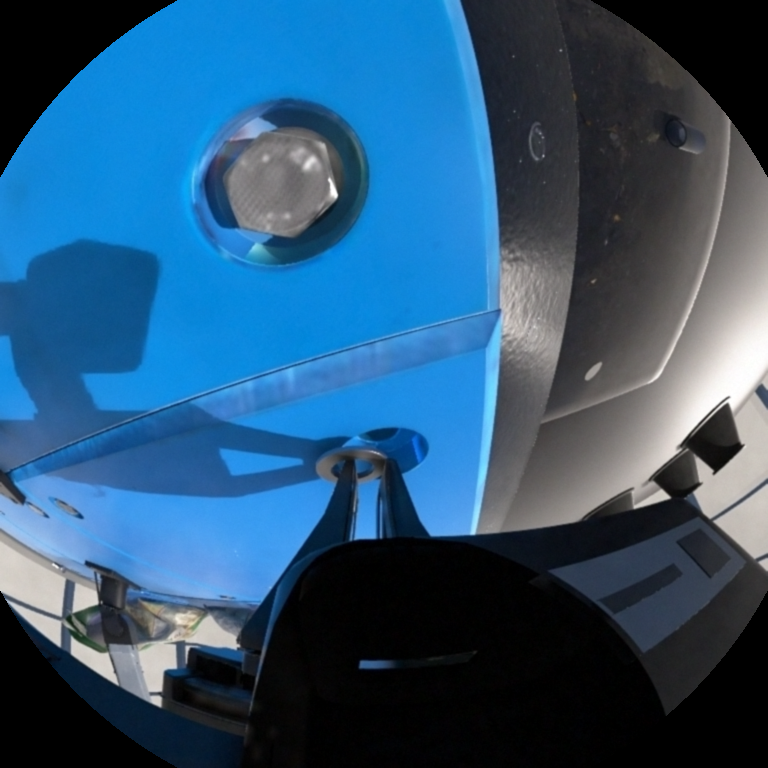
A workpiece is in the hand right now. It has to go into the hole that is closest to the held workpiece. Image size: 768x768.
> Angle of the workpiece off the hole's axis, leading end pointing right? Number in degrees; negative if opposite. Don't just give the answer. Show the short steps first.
Leading end at (352, 464)
10 mm back along its center line: (354, 485)
If it were straight, that would be at (354, 485)
The difference has a component of 0.6 px left
At about 2.51 px/mm, that's 0.6 / 2.51 = 0.2 mm
Its back end leans asin(0.2 / 10) = 1° that way, so its leading end points right
=> 1
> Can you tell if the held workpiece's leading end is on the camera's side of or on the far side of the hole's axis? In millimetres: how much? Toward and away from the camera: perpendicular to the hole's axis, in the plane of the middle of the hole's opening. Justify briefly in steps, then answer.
Leading end at (352, 464), hole at (383, 456)
Gap along the axis ≈ 3.7 mm
Pushed straight in, it lands at (351, 456)
Its miss has a component of 4.8 px towards the camera
Scale that way ≈ 1.26 px/mm
Offset = 4.8 / 1.26 = 3.8 mm
=> Camera's side, 3.8 mm
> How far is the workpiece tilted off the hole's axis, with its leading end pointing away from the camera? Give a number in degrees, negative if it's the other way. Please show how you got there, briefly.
Leading end at (352, 464)
10 mm back along its center line: (354, 485)
If it were straight, that would be at (354, 485)
The difference has a component of 0.7 px away from the camera
At about 1.17 px/mm, that's 0.7 / 1.17 = 0.6 mm
Its back end leans asin(0.6 / 10) = 3° that way, so its leading end points towards the camera
=> -3
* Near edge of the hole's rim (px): (381, 428)
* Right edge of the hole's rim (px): (428, 449)
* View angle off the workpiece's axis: 62°
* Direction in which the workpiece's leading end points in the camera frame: [-0.14, -0.72, 0.68]
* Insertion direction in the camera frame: [-0.16, -0.68, 0.72]
